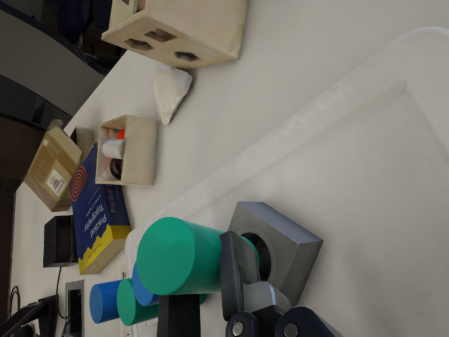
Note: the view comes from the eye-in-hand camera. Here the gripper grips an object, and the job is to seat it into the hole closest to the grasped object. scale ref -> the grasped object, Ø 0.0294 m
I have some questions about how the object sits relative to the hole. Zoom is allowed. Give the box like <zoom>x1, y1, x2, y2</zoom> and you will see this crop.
<zoom>80, 77, 340, 337</zoom>
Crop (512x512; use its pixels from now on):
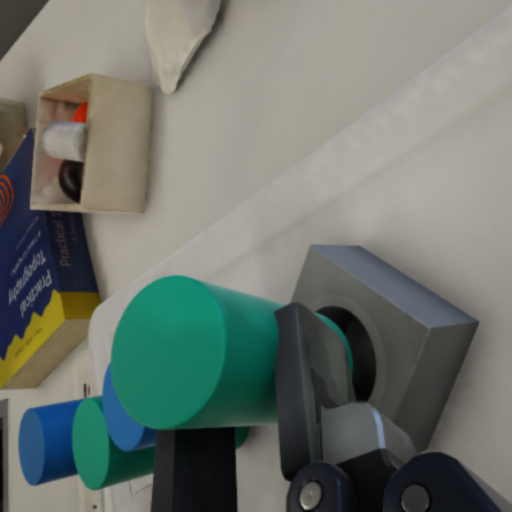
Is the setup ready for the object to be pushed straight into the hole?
No. Swing the object's rear end 7° down in the image and 19° away from the camera, pivoting on its leading end. Then push it straight in.
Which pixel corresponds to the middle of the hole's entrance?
[334, 359]
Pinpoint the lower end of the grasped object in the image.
[304, 365]
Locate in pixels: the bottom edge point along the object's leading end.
[310, 422]
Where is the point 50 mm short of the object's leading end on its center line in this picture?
[192, 352]
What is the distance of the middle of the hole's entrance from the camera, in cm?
18.1 cm
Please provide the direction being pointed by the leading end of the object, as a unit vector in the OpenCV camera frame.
[0.50, 0.31, 0.81]
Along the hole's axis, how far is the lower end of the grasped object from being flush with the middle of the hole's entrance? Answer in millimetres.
11.9 mm
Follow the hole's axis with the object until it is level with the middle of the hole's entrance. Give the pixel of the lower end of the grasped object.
[333, 361]
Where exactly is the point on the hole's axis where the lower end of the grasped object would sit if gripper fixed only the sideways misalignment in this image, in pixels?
[305, 364]
